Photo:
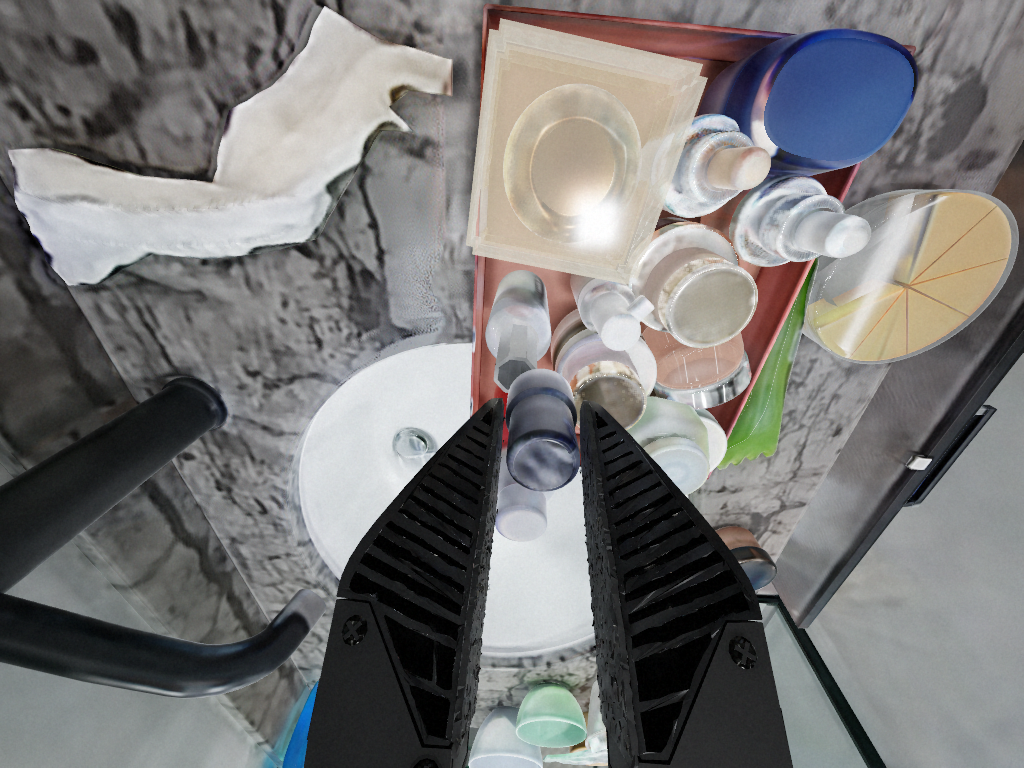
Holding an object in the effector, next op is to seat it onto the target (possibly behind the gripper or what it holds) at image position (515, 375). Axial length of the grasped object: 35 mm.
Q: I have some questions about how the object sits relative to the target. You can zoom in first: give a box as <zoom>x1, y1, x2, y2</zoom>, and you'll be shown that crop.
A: <zoom>440, 290, 670, 520</zoom>
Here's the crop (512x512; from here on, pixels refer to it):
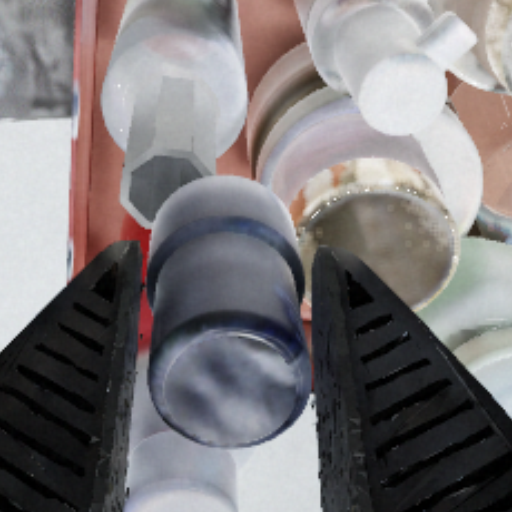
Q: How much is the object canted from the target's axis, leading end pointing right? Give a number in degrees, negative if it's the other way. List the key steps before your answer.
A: Leading end at (222, 241)
30 mm back along its center line: (228, 362)
If it were straight, that would be at (227, 382)
The difference has a component of 0.1 px left
At about 8.83 px/mm, that's 0.1 / 8.83 = 0.0 mm
Its back end leans asin(0.0 / 30) = 0° that way
=> 0
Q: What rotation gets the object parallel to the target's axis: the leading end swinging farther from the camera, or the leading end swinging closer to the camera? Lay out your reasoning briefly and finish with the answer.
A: Leading end at (222, 241)
30 mm back along its center line: (228, 362)
If it were straight, that would be at (227, 382)
The difference has a component of 18.7 px closer to the camera
At about 6.75 px/mm, that's 18.7 / 6.75 = 2.8 mm
Its back end leans asin(2.8 / 30) = 5° that way, so its leading end points farther from the camera
=> Closer
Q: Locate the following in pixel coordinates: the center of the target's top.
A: (167, 190)
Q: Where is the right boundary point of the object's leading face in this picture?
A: (295, 243)
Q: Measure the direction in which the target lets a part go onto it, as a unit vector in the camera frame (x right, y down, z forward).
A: [0.05, -0.50, 0.86]
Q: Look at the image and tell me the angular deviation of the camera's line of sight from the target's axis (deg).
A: 29°
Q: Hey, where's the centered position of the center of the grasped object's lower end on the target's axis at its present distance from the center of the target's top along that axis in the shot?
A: (163, 241)
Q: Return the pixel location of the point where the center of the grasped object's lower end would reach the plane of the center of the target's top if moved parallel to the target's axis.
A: (220, 190)
